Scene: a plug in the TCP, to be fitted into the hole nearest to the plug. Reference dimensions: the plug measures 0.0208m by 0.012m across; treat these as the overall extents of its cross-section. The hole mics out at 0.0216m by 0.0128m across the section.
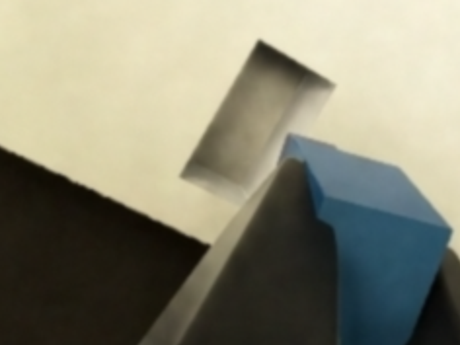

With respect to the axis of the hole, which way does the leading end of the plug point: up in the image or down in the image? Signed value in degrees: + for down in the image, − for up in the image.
-4.2
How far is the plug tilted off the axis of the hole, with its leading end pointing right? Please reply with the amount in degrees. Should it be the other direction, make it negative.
3.5
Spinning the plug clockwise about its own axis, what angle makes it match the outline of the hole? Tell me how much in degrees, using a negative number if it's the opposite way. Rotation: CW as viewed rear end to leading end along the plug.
12.8
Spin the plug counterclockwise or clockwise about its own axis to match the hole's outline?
clockwise
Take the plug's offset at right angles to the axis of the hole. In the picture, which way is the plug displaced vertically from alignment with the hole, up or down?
Down
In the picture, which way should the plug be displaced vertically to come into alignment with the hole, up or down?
Up
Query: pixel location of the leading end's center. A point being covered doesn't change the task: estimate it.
(297, 206)
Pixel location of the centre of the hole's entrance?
(258, 130)
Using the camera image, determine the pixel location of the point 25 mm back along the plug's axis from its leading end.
(344, 311)
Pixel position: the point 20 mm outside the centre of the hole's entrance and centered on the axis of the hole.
(291, 167)
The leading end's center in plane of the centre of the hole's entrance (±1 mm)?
no
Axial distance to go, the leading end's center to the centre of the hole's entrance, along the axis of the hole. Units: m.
0.0202 m
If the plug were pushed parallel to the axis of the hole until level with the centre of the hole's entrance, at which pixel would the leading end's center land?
(264, 162)
